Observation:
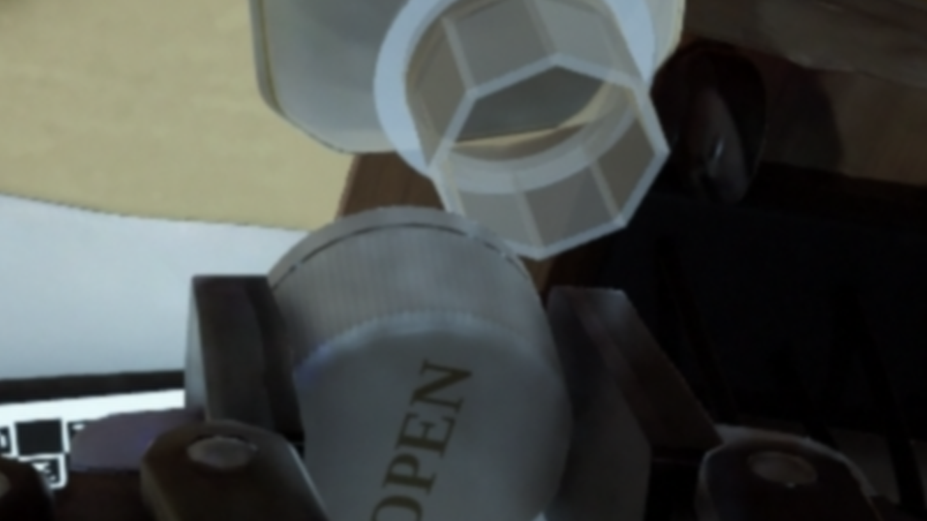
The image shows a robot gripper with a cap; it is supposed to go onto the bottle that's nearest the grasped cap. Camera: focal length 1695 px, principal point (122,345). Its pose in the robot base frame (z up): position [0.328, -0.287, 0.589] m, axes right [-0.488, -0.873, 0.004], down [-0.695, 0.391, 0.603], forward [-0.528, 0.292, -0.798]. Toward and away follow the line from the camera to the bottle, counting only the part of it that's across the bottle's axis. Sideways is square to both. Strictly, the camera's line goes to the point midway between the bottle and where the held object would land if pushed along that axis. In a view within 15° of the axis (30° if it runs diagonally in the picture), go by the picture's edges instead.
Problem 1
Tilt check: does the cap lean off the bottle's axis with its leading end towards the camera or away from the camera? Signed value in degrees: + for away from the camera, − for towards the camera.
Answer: 7

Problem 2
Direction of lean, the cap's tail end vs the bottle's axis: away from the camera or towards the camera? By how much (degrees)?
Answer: towards, 7°

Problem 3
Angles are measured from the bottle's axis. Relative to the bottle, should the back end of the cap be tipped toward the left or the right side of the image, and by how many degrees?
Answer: Toward the left side, 2 degrees

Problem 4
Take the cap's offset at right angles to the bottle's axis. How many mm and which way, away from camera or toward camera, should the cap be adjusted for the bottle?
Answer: 5 mm toward the camera.

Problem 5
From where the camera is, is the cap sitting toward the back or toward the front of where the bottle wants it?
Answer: back

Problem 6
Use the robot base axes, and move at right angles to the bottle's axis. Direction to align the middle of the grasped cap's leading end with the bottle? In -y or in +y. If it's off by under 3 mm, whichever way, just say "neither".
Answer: -y

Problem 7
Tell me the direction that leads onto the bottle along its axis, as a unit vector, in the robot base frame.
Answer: [0.00, 0.00, -1.00]

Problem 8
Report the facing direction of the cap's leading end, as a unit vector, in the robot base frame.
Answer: [-0.11, 0.05, -0.99]

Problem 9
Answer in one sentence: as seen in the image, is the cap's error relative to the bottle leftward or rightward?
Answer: Its error is leftward.

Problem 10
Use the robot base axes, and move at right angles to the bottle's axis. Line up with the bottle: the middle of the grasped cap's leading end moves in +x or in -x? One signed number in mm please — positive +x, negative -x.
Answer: 2

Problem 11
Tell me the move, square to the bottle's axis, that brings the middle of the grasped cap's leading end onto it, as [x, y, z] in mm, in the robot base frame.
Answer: [2.2, -21.7, 0.0]
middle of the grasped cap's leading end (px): (391,339)
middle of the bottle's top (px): (549,160)
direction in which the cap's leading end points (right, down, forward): [0.01, -0.50, 0.86]
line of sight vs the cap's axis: 31°
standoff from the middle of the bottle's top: 15 mm
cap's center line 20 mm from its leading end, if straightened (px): (418,465)
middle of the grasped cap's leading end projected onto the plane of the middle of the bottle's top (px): (373,256)
